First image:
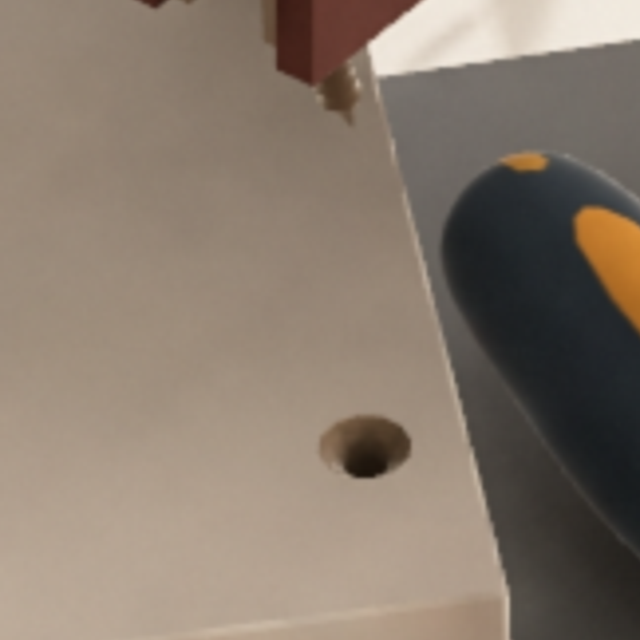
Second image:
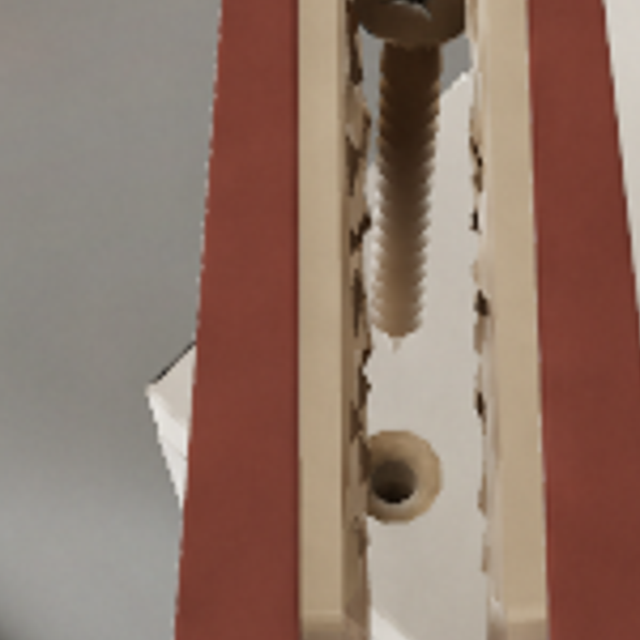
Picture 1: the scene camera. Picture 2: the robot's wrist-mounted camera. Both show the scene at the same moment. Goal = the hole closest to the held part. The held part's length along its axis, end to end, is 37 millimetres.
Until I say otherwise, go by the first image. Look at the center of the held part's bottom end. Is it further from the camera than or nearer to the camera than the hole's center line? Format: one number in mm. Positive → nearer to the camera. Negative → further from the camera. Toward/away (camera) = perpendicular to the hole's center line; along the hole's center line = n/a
1

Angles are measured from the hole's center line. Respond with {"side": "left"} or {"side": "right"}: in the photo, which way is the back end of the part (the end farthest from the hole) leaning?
{"side": "left"}

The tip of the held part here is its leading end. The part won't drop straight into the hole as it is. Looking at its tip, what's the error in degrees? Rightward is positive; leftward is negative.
+12°

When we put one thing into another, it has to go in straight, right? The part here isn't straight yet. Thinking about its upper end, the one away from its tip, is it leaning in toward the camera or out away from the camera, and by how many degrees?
In toward the camera, 13 degrees.

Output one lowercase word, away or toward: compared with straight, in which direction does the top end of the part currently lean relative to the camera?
toward
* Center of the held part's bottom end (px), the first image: (353, 128)
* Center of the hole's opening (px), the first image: (364, 446)
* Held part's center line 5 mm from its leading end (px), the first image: (339, 92)
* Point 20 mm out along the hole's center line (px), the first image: (357, 264)
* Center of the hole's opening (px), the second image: (394, 476)
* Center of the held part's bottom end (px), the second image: (395, 354)
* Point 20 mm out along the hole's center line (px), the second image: (397, 415)
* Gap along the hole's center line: 35 mm
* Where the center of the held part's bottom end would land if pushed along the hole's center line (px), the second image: (389, 471)
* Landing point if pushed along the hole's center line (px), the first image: (365, 451)

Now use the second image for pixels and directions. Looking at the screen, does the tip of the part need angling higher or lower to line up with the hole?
Higher

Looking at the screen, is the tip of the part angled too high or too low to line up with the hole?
Too low
